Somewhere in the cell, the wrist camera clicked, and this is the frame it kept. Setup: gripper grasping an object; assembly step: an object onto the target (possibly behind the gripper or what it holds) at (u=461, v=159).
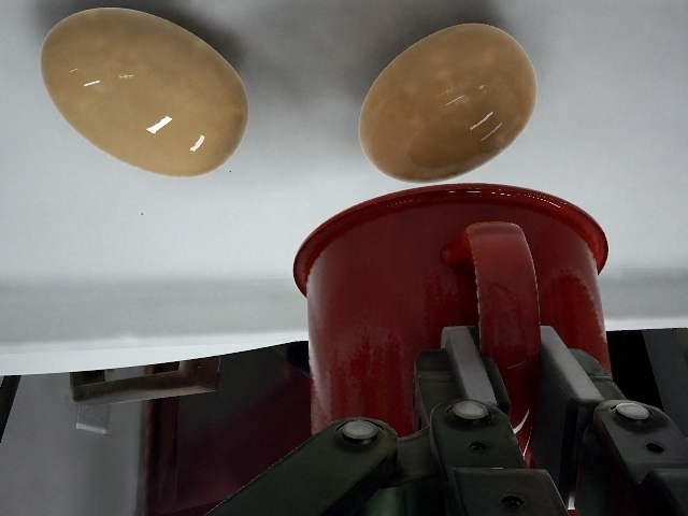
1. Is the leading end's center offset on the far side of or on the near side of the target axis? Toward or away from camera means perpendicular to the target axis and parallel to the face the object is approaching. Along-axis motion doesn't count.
far side
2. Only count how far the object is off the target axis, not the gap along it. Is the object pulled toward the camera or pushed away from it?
pushed
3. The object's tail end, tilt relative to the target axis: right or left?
left
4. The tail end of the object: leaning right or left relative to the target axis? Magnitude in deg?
left, 3°
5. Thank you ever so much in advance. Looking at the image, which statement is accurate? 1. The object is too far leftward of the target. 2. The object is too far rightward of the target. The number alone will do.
1
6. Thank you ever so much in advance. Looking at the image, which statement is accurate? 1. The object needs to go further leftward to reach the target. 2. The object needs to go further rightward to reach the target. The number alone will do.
2
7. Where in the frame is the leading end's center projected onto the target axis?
(476, 242)
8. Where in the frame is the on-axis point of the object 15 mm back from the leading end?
(449, 307)
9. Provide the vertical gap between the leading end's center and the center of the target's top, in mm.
30 mm
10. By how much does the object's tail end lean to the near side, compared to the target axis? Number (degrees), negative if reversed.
-1
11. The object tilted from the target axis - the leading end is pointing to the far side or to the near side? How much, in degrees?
near side, 1°
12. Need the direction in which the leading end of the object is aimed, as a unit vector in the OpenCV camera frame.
[-0.02, -0.89, 0.46]
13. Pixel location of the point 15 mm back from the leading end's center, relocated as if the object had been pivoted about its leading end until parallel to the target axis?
(452, 307)
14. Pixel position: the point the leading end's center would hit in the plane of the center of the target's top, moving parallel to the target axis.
(433, 180)
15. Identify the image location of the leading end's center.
(445, 261)
